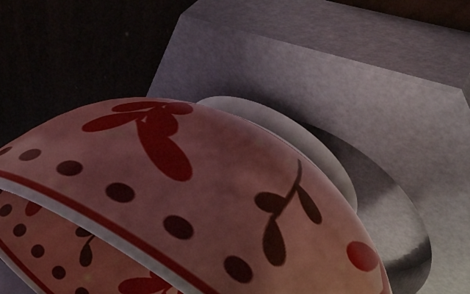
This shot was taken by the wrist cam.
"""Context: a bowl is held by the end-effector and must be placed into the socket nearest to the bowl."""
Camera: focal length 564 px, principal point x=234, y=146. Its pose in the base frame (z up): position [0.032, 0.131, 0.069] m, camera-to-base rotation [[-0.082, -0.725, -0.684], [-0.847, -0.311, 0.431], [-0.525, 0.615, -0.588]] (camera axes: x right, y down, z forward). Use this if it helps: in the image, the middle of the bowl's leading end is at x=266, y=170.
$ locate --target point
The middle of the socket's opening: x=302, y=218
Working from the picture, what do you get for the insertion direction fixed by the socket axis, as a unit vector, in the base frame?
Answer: [0.00, 0.00, -1.00]
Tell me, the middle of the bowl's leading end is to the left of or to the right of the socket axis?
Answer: left
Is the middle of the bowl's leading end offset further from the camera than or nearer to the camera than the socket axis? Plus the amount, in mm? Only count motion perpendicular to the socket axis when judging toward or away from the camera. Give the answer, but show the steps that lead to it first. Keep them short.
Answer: Leading end at x=266, y=170, socket at x=302, y=218
Gap along the axis ≈ 4.7 mm
Pushed straight in, it lands at x=274, y=160
Its miss has a component of 31.3 px nearer to the camera
Scale that way ≈ 1.96 px/mm
Offset = 31.3 / 1.96 = 16.0 mm
So: 16.0 mm nearer
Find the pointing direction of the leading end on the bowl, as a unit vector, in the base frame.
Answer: [0.12, -0.01, -0.99]
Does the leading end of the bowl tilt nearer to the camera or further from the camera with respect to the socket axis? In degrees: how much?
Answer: 7° nearer
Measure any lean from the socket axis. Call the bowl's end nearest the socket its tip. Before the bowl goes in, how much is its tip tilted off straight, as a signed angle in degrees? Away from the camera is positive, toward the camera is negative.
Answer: -7°
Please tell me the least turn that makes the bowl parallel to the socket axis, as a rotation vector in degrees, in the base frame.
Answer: [1, 7, 0]
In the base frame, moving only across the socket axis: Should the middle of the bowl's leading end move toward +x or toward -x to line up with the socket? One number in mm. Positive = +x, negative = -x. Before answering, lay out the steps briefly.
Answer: Move to the right ≈ 16.8 mm, along [-0.40, -0.92, 0.00]
Move further from the camera ≈ 16.0 mm, along [-0.92, 0.40, 0.00]
x: 16.8 × -0.4 + 16.0 × -0.92 = -21.4 mm
So: -21.4
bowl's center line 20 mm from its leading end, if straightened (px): x=228, y=219
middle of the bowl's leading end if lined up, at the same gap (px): x=295, y=229
